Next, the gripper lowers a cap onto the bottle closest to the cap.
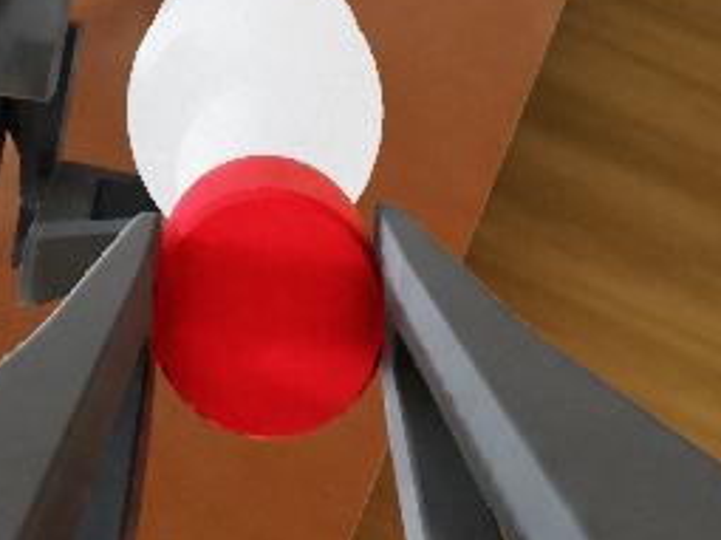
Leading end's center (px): (265, 263)
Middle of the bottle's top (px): (252, 224)
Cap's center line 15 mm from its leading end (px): (268, 314)
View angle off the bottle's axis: 21°
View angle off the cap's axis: 22°
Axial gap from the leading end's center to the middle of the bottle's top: 24.3 mm
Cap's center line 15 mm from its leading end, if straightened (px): (266, 316)
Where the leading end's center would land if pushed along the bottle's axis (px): (263, 202)
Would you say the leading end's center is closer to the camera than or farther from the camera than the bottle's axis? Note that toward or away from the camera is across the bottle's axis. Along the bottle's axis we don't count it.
Closer
